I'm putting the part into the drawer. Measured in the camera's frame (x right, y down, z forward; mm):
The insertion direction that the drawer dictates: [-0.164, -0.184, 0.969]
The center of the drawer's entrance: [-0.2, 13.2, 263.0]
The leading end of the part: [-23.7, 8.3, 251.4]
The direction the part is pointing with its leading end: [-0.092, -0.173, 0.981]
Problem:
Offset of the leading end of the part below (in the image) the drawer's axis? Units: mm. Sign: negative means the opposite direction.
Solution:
-7.1
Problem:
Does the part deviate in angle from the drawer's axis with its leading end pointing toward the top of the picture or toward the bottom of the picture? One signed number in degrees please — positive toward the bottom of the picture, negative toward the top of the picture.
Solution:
1
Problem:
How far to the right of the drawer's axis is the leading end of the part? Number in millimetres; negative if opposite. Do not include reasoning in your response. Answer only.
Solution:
-24.9
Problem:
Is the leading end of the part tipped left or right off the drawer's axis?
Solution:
Right
